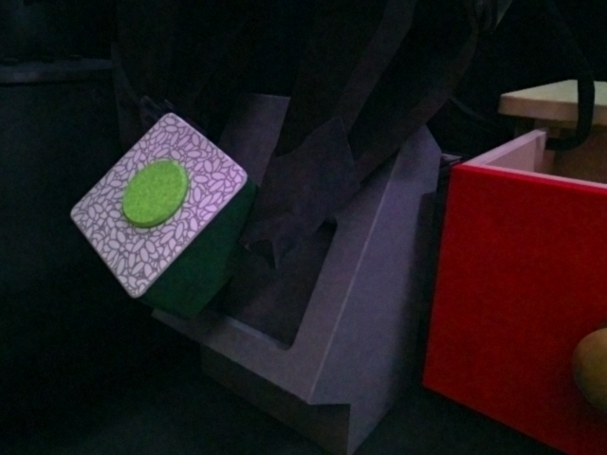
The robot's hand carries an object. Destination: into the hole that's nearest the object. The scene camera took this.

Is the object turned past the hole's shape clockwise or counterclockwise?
clockwise

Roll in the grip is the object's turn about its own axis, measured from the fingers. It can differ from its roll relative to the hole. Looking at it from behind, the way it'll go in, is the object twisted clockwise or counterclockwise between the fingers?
clockwise

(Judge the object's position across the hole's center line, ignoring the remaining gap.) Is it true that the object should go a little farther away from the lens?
No

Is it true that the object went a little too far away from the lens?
Yes

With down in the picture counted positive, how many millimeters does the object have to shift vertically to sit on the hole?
1.7 mm

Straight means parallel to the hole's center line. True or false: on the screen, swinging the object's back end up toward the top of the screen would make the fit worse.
True

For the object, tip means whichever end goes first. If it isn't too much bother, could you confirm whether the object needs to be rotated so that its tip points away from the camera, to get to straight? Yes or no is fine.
No

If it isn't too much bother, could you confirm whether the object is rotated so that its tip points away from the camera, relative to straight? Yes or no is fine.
Yes
